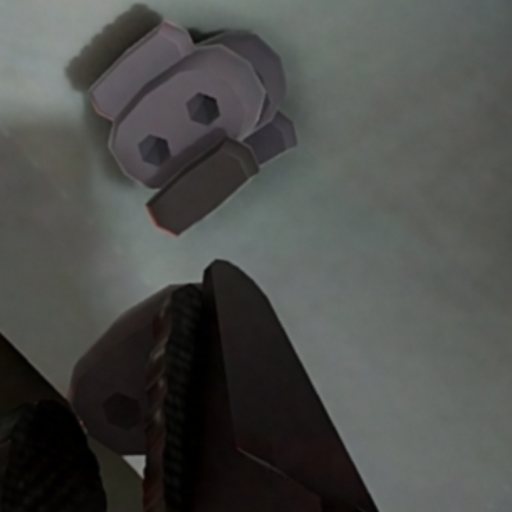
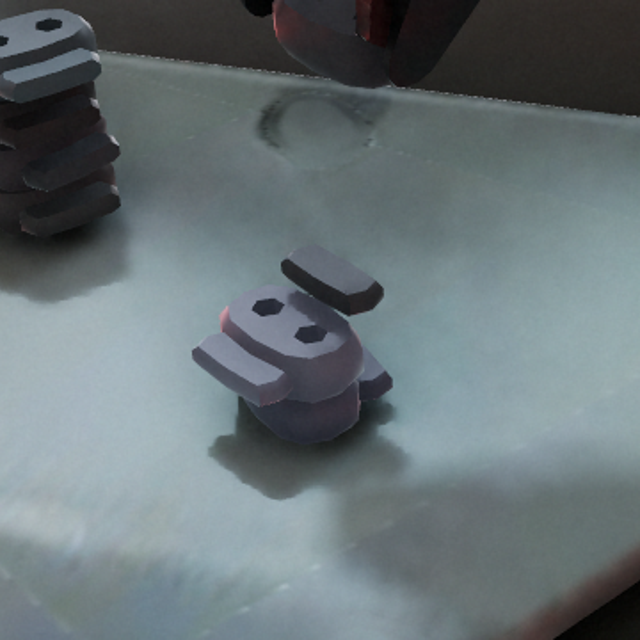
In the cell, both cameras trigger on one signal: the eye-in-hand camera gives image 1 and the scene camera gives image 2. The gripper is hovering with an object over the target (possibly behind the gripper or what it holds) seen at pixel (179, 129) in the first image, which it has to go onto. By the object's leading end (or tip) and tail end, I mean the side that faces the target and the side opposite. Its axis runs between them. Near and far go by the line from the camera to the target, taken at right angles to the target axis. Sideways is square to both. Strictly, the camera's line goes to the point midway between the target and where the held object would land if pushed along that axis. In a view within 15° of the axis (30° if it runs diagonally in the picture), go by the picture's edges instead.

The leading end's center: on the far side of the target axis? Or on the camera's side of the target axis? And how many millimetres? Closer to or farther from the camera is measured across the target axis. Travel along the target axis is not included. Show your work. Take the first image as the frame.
The first image: leading end at (172, 351), target at (179, 129)
The second image: leading end at (350, 55), target at (288, 320)
Let g be the gap along the axis, d the offset away from the first image's camera, and s the offset to the right in the first image
s ≈ 12.1 mm
In the first image it looks 19.7 mm out along the axis: 0.47 g + 0.88 d - 0.06 s = 19.7
In the second image it looks 32.8 mm out along the axis: 0.83 g - 0.33 d + 0.46 s = 32.8
Solving: g = 34.7 mm, d = 4.7 mm
Answer: 4.7 mm to the far side
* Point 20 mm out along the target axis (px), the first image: (132, 199)
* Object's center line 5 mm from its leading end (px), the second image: (348, 20)
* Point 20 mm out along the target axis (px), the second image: (277, 191)
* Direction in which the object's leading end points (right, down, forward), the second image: [0.03, 0.81, 0.58]
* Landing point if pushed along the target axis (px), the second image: (364, 283)
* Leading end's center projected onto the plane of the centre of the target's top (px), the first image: (246, 205)
